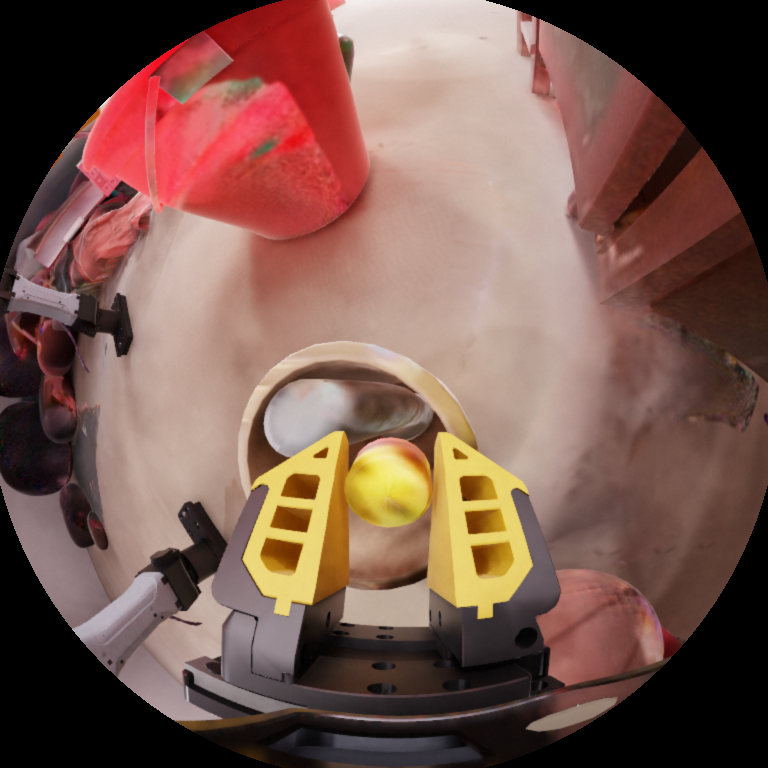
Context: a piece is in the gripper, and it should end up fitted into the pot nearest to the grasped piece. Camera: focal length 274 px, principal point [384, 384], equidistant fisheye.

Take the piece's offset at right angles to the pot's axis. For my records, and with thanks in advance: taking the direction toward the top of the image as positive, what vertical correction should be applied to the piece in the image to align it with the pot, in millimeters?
-10.1 mm
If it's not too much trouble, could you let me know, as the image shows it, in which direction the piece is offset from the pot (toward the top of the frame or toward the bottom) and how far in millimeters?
Toward the top of the frame, 10.1 mm
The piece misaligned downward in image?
No
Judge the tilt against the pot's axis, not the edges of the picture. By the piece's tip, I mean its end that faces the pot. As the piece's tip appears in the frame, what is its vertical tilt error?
Tip tilted up
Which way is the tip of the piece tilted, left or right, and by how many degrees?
Left, 10 degrees
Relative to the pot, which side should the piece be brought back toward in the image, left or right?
Left
